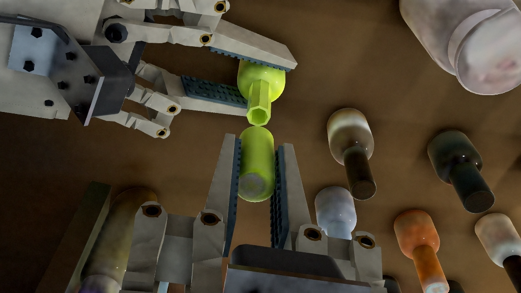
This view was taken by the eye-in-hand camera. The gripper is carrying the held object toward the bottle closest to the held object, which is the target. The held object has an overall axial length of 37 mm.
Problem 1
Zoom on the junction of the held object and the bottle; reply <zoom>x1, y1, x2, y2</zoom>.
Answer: <zoom>170, 70, 330, 230</zoom>
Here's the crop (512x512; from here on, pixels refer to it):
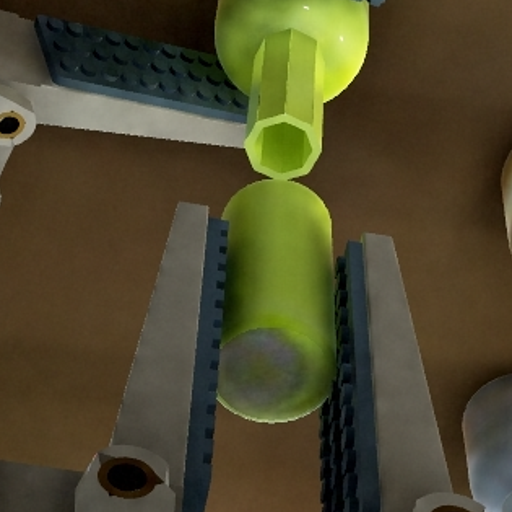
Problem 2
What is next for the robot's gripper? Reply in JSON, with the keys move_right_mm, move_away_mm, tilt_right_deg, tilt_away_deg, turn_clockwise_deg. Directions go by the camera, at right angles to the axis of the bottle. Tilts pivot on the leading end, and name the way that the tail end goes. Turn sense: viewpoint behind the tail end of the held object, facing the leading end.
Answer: {"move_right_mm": 0.3, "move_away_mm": 1.8, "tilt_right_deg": -1, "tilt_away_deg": 0, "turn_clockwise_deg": 0}
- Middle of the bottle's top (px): x=282, y=147
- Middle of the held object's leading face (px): x=276, y=224
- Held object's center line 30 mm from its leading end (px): x=272, y=343
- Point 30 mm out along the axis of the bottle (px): x=276, y=247
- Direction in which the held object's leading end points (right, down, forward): [0.01, -0.54, 0.84]
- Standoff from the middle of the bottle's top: 27 mm
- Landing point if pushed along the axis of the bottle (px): x=281, y=138
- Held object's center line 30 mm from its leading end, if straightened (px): x=268, y=345
